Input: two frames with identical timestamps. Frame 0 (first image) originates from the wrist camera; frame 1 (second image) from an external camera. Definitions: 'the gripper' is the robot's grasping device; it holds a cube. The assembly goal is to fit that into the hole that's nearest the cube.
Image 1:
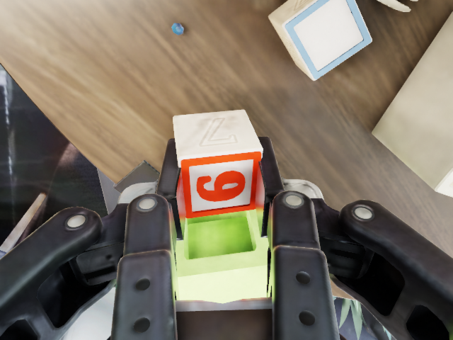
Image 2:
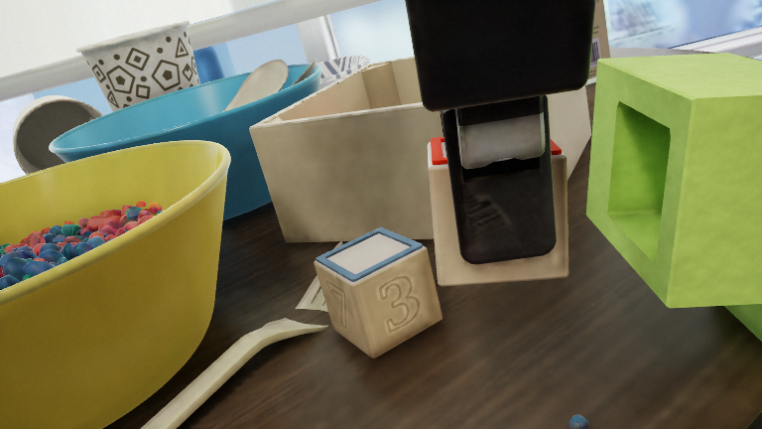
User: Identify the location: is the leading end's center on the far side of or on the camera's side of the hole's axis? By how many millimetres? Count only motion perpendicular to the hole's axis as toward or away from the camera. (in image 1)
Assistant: 4.8 mm to the far side
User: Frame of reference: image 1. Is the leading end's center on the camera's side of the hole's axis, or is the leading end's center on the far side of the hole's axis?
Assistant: Far side
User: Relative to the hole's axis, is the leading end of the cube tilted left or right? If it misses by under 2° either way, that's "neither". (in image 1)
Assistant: Left
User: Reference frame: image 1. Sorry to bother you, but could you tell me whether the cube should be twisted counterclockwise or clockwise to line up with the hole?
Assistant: Clockwise
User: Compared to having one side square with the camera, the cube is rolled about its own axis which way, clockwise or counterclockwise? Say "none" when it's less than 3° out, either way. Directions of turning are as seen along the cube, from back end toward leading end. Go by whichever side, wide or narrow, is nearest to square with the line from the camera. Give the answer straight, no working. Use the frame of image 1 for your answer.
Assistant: Counterclockwise
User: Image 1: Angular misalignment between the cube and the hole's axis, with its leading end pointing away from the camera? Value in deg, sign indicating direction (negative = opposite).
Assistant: -4
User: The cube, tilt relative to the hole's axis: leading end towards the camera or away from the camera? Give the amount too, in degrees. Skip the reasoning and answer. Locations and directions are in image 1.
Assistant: 4° towards
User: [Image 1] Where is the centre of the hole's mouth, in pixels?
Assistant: (217, 225)
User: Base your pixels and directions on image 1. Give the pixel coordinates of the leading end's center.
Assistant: (215, 190)
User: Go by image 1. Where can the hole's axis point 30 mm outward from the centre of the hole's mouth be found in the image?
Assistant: (211, 180)
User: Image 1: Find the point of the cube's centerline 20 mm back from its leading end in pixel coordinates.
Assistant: (214, 153)
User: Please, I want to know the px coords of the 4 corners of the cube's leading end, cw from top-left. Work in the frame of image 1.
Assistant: (178, 172), (241, 165), (258, 210), (183, 220)
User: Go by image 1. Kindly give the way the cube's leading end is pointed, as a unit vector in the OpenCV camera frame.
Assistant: [0.00, 0.78, 0.63]
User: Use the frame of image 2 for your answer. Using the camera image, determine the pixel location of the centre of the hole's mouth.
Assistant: (635, 177)
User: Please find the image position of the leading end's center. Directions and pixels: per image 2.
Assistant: (555, 198)
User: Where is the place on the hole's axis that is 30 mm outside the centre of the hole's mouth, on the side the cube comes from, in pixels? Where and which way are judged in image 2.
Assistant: (510, 183)
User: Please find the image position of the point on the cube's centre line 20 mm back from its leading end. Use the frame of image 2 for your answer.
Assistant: (473, 205)
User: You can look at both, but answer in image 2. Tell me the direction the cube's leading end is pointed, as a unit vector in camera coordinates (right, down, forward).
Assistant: [0.99, -0.08, -0.09]
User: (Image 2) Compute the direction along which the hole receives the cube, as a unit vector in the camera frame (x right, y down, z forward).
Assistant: [1.00, -0.05, 0.01]
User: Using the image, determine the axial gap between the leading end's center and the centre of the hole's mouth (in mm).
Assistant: 18.7
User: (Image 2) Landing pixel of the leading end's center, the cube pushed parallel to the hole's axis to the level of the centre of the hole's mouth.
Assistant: (631, 195)
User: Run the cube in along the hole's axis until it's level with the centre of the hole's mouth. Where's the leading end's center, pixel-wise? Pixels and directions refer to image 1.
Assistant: (218, 217)
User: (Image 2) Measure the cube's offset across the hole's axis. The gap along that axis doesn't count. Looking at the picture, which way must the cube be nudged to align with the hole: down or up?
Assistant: Up
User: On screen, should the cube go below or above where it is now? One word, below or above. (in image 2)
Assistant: above
